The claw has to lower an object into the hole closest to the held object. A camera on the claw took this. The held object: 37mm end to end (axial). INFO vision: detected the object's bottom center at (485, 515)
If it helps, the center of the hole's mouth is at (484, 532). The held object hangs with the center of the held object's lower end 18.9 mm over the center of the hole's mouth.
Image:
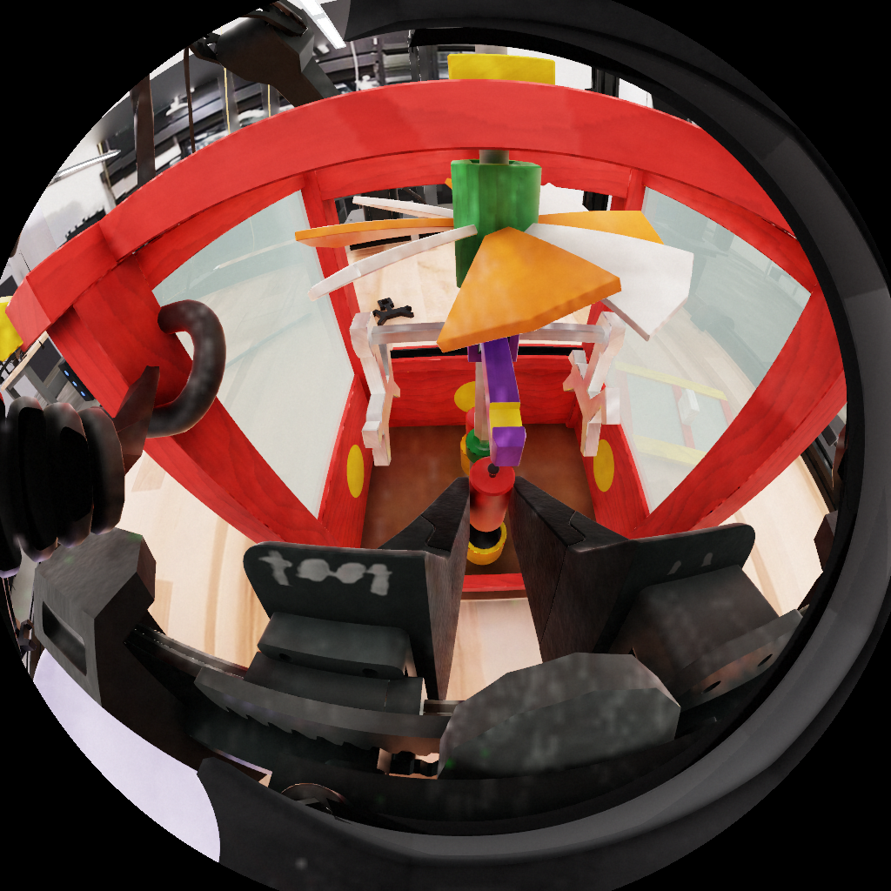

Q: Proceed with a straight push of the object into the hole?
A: Yes. It's lined up and straight, so push it straight in.

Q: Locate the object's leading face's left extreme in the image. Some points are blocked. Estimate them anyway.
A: (468, 513)

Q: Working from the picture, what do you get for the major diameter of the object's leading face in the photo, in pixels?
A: 36 px

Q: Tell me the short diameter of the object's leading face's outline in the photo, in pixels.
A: 33 px

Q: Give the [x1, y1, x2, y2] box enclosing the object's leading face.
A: [467, 499, 503, 532]

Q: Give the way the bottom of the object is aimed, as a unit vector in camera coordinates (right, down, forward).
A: [0.04, 0.57, 0.82]

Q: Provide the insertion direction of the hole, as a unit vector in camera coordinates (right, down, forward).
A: [0.06, 0.59, 0.81]

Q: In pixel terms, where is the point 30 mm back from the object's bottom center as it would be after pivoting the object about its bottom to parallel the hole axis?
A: (490, 475)

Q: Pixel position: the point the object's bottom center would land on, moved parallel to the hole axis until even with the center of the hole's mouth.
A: (483, 532)

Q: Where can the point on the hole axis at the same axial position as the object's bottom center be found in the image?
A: (486, 515)

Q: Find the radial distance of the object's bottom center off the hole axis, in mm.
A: 0.2 mm
